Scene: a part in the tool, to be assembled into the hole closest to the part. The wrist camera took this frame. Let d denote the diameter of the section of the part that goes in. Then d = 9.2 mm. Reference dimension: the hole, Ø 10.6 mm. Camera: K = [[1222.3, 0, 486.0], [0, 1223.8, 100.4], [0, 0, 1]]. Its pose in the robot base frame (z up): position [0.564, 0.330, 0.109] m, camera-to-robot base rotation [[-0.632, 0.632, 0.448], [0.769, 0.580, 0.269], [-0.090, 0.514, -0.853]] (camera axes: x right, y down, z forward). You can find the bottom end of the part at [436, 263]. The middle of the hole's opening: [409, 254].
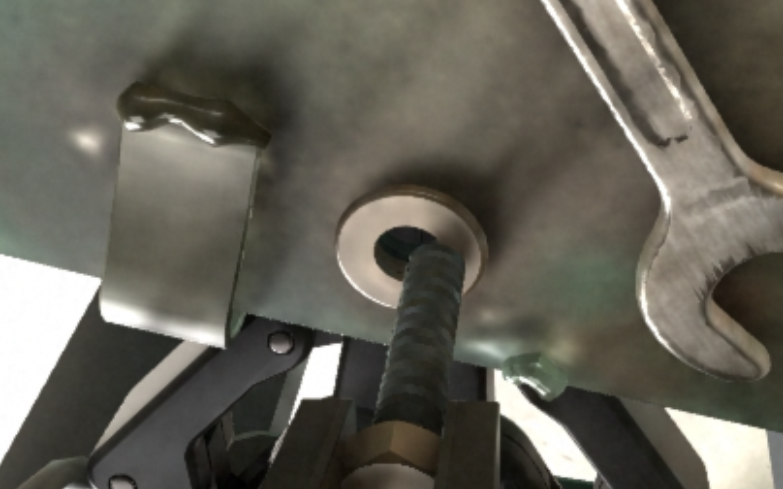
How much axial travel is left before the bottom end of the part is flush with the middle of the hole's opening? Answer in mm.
0.4 mm
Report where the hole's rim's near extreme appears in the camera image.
[415, 226]
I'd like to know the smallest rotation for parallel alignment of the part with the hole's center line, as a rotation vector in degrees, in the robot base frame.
[0, 0, 0]
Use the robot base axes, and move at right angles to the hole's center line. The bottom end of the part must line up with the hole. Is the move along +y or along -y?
-y
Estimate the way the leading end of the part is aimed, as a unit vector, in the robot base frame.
[0.01, -0.01, -1.00]
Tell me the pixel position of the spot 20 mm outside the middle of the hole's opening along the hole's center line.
[388, 343]
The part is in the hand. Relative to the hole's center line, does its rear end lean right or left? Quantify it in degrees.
1 deg right
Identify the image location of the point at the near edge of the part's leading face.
[442, 240]
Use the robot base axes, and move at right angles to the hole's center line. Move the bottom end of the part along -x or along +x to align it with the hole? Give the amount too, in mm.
1.8 mm +x
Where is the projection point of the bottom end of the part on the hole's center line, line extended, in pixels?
[409, 256]
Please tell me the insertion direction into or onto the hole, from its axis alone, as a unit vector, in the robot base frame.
[0.00, 0.00, -1.00]
